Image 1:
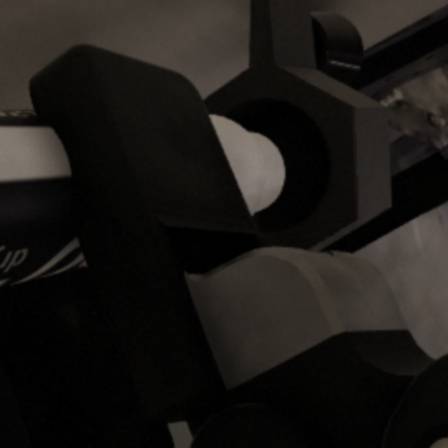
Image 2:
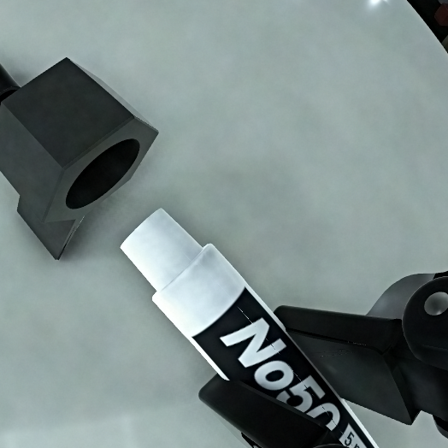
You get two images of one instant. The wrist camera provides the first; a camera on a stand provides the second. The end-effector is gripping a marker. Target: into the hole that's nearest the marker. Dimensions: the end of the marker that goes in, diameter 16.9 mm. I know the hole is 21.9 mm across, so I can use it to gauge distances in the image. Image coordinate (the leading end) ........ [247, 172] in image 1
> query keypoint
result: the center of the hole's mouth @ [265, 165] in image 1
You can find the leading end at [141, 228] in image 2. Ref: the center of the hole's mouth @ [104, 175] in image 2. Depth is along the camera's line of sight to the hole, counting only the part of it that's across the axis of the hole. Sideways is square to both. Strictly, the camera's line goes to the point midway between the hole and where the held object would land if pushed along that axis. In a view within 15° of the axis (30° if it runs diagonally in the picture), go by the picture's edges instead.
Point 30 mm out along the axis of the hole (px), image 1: [188, 176]
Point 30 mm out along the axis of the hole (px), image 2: [195, 276]
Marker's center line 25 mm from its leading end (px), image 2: [221, 315]
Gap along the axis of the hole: 15 mm
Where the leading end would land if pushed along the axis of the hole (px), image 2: [96, 178]
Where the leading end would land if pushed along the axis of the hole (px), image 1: [281, 166]
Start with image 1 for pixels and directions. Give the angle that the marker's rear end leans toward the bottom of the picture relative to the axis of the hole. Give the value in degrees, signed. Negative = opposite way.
-1
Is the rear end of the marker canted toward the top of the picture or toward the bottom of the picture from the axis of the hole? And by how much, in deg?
Up, 1 degree
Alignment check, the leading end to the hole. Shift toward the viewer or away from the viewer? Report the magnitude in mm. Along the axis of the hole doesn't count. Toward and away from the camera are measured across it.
Away, 3 mm
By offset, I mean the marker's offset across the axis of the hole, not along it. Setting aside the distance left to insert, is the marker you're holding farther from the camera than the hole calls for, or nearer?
Nearer
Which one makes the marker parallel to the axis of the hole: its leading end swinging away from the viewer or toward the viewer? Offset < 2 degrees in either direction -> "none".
Away
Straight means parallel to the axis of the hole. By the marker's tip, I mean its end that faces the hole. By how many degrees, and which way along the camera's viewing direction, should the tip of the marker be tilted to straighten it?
3° away from the camera
